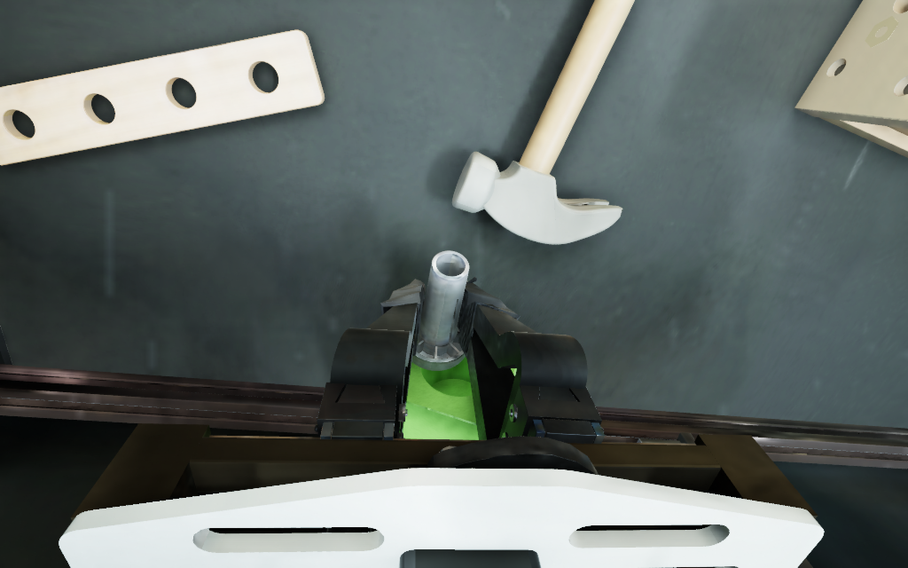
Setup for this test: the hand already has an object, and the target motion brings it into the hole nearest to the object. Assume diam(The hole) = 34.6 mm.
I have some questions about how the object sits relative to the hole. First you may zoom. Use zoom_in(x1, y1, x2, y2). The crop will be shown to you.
zoom_in(320, 180, 580, 440)
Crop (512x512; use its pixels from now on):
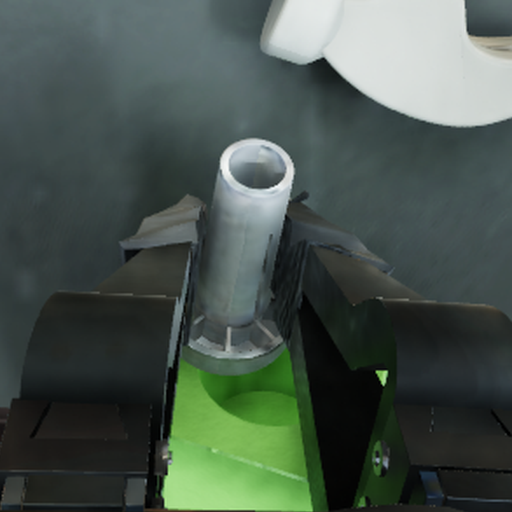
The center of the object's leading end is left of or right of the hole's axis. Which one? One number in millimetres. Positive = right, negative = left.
-11
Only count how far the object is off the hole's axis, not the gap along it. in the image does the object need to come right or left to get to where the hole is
right
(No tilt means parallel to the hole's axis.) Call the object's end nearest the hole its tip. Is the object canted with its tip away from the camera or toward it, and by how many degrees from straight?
Tip away from the camera, 12°
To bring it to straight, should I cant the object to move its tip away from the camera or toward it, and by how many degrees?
Tip toward the camera, 12°
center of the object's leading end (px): x=226, y=316
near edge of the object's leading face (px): x=219, y=377
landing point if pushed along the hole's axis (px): x=226, y=325
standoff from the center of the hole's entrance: 3 mm
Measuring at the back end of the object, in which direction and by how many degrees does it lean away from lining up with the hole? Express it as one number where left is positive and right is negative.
-5°
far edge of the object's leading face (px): x=232, y=260
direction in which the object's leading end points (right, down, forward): [-0.14, 0.60, 0.79]
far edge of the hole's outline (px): x=275, y=306
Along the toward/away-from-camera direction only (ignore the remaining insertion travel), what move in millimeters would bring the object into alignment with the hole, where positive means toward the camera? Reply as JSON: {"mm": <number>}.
{"mm": 10}
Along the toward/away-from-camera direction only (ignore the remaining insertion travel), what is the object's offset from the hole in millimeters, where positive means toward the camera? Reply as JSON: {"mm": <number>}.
{"mm": -10}
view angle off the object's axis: 30°
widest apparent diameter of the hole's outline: 151 px
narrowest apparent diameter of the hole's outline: 119 px
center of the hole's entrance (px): x=273, y=362
